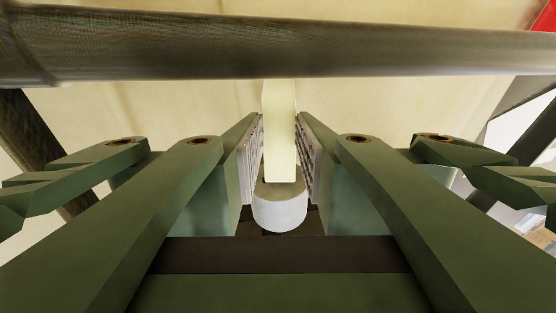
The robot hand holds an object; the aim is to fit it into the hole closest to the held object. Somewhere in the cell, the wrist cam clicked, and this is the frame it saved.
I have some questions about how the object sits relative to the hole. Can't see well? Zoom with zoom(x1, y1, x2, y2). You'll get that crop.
zoom(180, 50, 360, 230)
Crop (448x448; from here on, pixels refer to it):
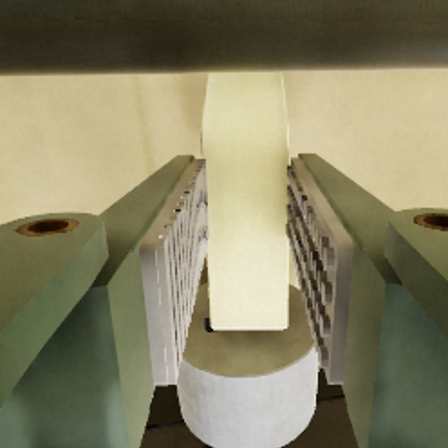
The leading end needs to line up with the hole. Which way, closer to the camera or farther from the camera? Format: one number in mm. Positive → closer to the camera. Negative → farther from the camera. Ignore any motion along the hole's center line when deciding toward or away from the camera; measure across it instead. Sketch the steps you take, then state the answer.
Leading end at [249, 327], hole at [244, 318]
Gap along the axis ≈ 3.3 mm
Pushed straight in, it lands at [249, 336]
Its miss has a component of 17.9 px closer to the camera
Scale that way ≈ 2.17 px/mm
Offset = 17.9 / 2.17 = 8.2 mm
Final answer: -8.2
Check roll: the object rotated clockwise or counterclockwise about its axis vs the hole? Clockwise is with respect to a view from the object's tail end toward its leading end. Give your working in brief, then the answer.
Across its leading end, its midline runs from [211, 328] to [287, 327]
Matched to the hole, that would run from [211, 332] to [285, 323]
So it's rolled about 14° clockwise
Final answer: Clockwise
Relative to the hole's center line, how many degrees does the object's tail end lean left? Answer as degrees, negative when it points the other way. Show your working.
Leading end at [249, 327]
50 mm back along its center line: [245, 155]
If it were straight, that would be at [243, 168]
The difference has a component of 3.9 px right
At about 4.02 px/mm, that's 3.9 / 4.02 = 1.0 mm
Its tail end leans asin(1.0 / 50) = 1° that way, so its leading end points left
Final answer: -1
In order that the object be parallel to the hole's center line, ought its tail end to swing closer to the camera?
Yes
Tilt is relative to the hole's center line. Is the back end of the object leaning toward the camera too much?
No
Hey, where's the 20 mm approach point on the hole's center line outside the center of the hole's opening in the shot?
[241, 265]
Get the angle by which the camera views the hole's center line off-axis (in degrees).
50°
